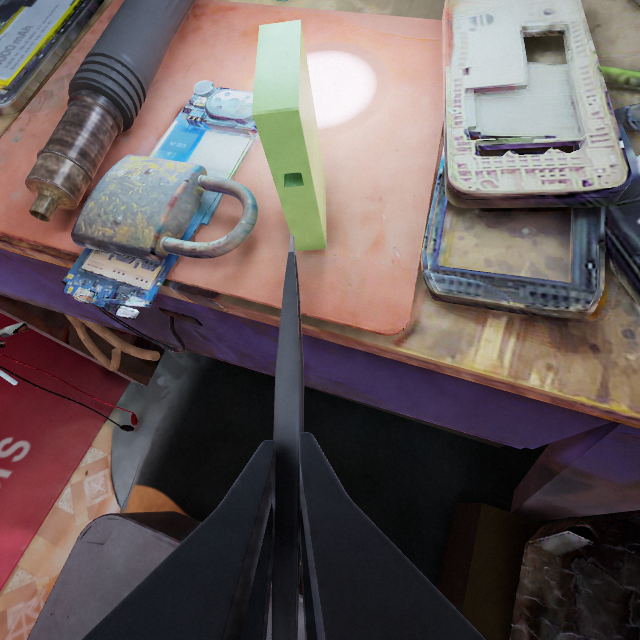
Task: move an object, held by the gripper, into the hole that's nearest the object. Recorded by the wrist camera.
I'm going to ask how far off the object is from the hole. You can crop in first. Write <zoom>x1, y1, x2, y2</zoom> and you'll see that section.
<zoom>240, 100, 460, 320</zoom>
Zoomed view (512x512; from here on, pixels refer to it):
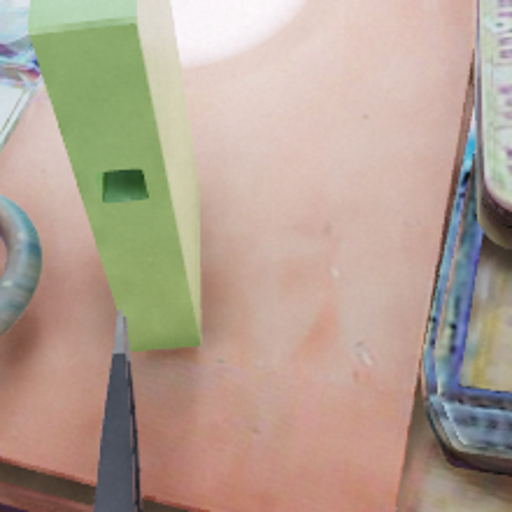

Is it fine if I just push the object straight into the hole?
Not yet. Tilt the object's back end 5° closer to the camera, pivoting on its leading end. Turn it 6° clockwise, as seen from its back end. Move the object 2.2 mm farther from the camera. Then slide it straight in.

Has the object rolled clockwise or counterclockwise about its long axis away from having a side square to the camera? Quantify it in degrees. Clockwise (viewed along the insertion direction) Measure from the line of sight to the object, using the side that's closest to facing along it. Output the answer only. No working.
Counterclockwise, 18°
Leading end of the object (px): (122, 313)
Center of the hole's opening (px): (122, 186)
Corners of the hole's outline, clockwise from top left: (93, 172), (142, 167), (149, 199), (102, 203)
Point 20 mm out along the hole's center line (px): (118, 296)
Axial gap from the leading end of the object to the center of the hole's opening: 24.5 mm
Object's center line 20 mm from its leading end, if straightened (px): (119, 442)
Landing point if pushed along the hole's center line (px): (126, 175)
